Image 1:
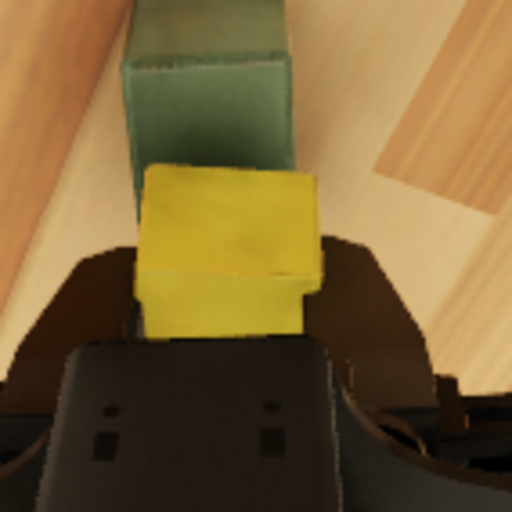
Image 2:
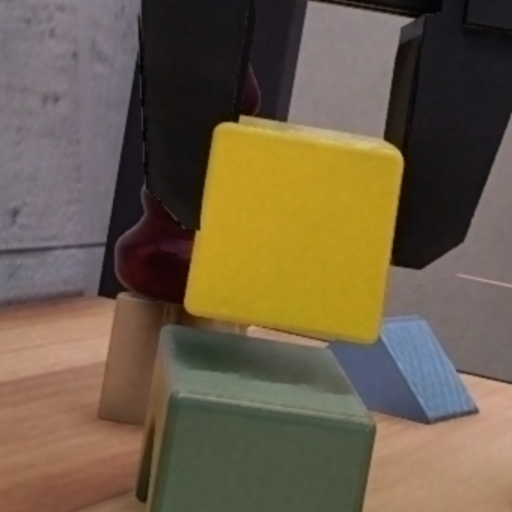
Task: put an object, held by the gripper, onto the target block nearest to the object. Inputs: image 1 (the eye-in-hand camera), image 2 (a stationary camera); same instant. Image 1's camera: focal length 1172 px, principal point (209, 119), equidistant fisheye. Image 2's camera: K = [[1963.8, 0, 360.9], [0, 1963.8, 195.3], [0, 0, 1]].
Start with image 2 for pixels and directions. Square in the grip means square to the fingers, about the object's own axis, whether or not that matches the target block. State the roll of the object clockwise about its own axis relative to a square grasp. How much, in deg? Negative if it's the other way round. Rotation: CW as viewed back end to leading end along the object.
6.7

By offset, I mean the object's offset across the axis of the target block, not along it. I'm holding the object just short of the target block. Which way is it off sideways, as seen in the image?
Right.

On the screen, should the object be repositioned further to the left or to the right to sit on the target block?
It should be repositioned further to the left.

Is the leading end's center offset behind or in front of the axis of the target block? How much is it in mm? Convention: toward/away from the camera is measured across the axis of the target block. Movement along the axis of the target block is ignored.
0 mm

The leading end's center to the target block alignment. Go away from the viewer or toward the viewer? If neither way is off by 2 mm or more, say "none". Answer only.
none

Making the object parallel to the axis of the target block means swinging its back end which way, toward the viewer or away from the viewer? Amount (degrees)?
Away, 0.6 degrees

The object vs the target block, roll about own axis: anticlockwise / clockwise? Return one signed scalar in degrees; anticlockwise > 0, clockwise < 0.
-6.7
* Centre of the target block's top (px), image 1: (215, 208)
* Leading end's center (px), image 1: (227, 234)
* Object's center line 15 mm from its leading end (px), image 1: (226, 289)
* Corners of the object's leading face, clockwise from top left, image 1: (146, 161), (318, 171), (301, 301), (143, 293)
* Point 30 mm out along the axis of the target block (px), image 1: (213, 315)
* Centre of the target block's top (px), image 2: (260, 366)
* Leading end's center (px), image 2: (283, 316)
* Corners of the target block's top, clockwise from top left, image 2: (161, 321), (333, 347), (379, 420), (170, 389)
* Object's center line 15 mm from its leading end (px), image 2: (299, 221)
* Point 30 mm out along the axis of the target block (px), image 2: (293, 176)
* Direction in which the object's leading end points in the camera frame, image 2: [-0.17, 0.98, 0.08]
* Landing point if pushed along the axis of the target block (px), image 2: (274, 368)
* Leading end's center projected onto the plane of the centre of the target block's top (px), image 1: (227, 207)

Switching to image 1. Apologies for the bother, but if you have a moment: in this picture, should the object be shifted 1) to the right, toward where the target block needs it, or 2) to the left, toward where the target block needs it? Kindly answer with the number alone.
2
